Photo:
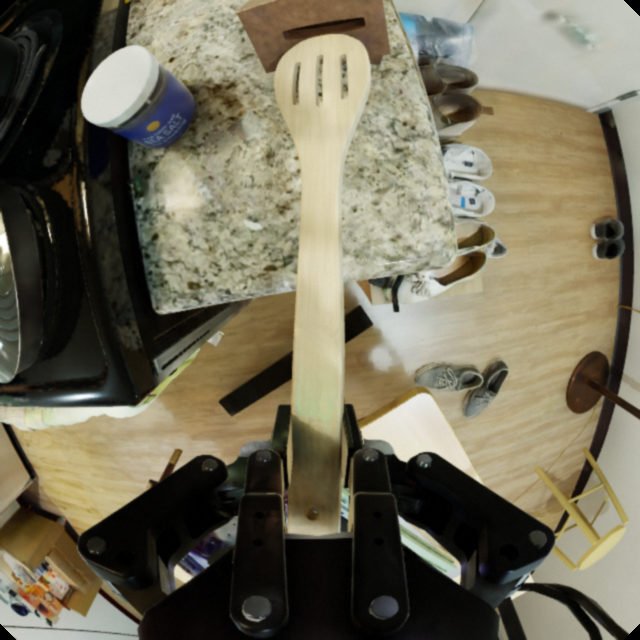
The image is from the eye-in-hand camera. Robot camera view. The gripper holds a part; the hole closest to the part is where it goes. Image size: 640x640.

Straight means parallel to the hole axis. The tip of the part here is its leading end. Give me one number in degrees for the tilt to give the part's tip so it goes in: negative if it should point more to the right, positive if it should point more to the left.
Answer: -6.7°

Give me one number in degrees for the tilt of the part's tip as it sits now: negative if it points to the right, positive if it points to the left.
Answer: +6.7°

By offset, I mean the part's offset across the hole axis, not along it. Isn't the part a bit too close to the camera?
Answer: No

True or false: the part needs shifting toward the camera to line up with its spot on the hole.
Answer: True

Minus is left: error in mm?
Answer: 1.1 mm

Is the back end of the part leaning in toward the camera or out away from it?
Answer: away

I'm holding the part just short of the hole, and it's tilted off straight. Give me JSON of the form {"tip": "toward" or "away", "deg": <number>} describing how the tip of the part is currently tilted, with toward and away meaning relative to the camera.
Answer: {"tip": "toward", "deg": 11.2}
